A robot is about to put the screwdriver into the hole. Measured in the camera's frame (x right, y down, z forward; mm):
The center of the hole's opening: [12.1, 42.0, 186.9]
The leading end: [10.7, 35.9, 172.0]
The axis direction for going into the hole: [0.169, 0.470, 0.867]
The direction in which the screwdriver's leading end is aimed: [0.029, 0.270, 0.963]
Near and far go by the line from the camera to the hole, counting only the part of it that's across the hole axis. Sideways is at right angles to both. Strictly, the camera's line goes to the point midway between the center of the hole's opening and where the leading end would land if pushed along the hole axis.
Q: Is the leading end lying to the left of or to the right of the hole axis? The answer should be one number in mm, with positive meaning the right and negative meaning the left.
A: 0.7
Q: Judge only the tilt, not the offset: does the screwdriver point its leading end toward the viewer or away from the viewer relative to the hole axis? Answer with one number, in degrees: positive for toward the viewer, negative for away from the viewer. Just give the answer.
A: -15
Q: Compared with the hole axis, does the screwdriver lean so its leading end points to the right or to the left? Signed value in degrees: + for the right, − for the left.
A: -3
